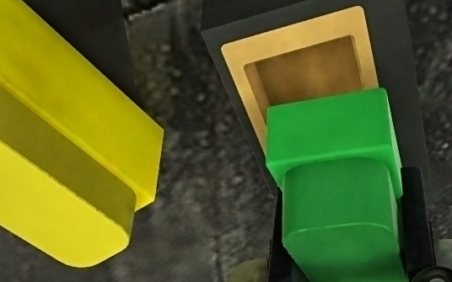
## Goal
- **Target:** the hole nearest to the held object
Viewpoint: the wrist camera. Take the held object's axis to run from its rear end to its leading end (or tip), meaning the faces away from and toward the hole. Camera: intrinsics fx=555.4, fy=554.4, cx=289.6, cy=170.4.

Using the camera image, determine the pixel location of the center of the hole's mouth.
x=323, y=134
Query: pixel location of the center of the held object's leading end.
x=346, y=159
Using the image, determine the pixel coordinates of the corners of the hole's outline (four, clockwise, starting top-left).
x=242, y=65, x=353, y=33, x=388, y=189, x=299, y=211
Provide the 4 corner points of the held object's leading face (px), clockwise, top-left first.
x=265, y=106, x=385, y=86, x=408, y=200, x=319, y=211
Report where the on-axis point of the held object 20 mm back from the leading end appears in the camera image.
x=350, y=219
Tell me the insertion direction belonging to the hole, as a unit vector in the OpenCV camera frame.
[-0.08, -0.68, 0.73]
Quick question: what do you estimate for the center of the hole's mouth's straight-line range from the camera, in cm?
17.6 cm
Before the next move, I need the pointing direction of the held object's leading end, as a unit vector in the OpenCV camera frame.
[0.00, -0.86, 0.52]
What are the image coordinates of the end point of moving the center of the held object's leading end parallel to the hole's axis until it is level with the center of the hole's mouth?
x=341, y=136
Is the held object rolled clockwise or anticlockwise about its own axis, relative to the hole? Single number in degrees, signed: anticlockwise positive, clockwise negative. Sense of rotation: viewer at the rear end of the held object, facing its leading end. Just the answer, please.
1
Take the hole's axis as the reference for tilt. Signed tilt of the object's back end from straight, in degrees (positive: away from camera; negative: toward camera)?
+15°
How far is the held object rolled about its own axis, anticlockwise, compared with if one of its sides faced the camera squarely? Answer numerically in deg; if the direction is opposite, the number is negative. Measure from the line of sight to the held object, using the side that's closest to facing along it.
9
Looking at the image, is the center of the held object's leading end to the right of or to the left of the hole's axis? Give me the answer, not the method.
Right
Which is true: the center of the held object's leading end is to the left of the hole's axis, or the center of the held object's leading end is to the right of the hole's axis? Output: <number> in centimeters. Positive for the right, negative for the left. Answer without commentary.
0.56
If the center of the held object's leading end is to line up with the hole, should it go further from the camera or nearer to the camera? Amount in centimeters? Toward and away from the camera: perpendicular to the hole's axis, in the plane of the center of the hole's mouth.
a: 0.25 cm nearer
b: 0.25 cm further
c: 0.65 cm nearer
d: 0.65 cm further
a
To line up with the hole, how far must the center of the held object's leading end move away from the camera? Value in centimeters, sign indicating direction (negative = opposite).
-0.25
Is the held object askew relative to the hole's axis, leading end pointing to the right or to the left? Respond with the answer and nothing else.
Right
